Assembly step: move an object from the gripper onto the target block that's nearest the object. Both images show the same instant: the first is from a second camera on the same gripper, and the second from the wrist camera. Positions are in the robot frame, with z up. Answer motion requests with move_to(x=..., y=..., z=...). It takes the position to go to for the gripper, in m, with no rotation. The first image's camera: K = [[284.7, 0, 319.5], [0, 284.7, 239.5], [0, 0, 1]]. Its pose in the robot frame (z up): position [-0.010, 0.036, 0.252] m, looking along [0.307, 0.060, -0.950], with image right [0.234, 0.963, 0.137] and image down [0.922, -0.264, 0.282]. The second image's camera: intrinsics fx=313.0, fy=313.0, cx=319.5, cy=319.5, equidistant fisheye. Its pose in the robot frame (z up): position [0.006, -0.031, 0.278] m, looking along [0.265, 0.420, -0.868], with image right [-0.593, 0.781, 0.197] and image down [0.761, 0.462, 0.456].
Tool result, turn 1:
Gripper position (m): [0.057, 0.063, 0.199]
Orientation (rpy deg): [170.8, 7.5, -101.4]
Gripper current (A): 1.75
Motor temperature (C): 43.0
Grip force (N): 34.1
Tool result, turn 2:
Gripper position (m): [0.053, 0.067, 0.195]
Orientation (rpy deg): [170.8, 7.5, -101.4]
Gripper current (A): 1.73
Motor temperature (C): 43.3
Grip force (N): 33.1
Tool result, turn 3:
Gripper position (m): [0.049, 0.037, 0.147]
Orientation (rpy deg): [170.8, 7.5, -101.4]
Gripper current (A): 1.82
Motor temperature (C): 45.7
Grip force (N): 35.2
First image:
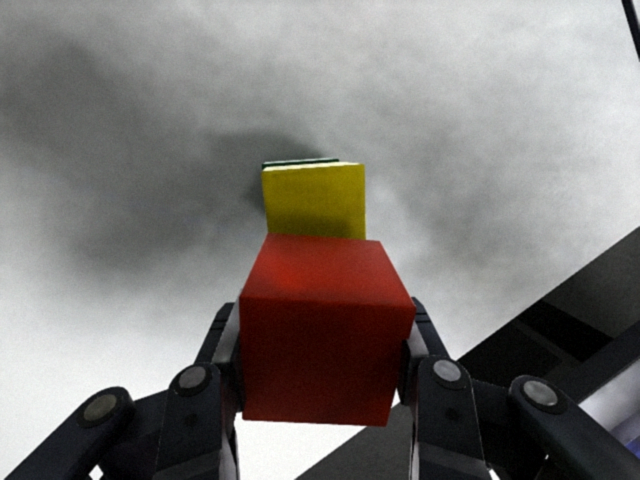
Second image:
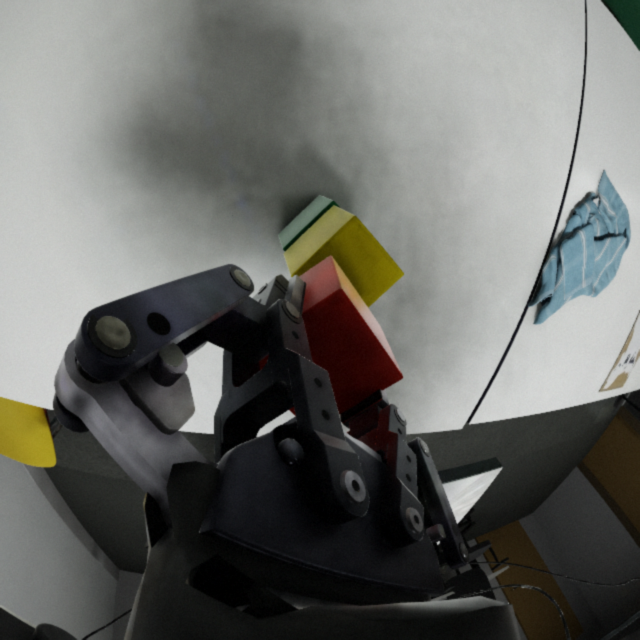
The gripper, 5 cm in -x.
move_to(x=-0.001, y=0.037, z=0.147)

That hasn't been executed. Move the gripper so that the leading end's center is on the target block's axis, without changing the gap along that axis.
move_to(x=0.022, y=0.045, z=0.147)
